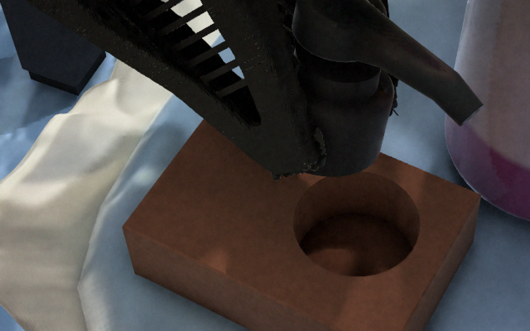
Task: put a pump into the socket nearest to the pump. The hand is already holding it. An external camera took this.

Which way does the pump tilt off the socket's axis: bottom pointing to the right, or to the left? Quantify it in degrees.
11 degrees left
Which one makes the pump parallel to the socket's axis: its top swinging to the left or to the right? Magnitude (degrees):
11 degrees left
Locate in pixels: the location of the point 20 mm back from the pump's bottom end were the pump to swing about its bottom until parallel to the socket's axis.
(318, 83)
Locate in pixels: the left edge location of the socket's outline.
(292, 221)
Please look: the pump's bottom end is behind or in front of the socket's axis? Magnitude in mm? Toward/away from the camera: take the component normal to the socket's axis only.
5.5 mm behind
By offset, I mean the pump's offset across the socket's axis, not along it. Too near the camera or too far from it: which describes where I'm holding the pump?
Too far from it.
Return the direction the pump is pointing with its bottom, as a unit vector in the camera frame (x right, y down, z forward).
[-0.14, 0.73, 0.67]
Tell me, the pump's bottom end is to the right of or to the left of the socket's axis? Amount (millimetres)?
9.4 mm left
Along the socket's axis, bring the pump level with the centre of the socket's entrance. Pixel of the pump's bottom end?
(321, 204)
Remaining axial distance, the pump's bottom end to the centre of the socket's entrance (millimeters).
31.0 mm
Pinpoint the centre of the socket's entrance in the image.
(356, 222)
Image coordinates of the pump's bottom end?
(319, 134)
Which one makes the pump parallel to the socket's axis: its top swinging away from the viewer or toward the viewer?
Toward
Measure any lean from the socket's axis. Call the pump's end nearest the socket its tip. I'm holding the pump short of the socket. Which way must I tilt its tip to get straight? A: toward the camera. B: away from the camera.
B
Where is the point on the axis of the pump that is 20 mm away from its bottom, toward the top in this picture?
(334, 71)
